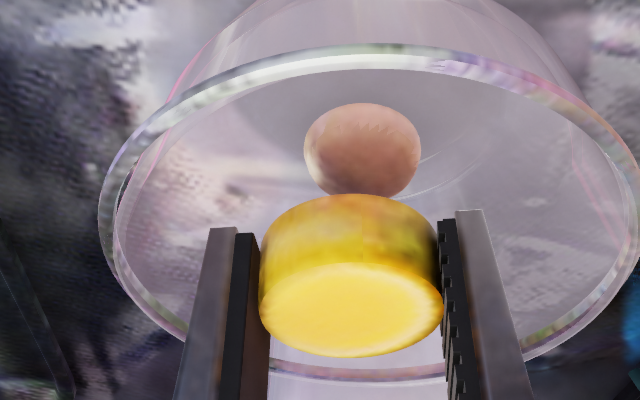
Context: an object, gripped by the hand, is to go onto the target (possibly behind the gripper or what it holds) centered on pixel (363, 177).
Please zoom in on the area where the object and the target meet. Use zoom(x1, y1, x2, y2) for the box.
zoom(240, 70, 570, 400)
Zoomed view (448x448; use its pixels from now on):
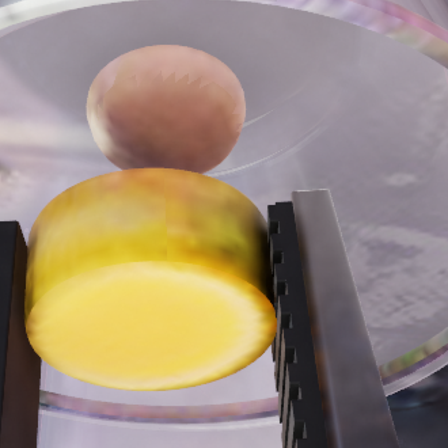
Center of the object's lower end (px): (148, 241)
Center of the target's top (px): (168, 146)
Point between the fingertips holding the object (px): (147, 259)
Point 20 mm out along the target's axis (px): (170, 256)
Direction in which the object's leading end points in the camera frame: [0.03, -0.76, 0.65]
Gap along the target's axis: 19.2 mm
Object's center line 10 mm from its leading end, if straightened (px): (148, 305)
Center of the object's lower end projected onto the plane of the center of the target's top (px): (148, 136)
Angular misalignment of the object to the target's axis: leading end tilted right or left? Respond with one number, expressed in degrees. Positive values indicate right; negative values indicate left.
0
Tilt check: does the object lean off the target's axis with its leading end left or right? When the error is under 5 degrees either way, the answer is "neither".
neither
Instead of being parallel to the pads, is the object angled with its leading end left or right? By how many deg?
Right, 1 degree
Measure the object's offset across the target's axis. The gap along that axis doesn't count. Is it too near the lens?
Yes
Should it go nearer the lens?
No
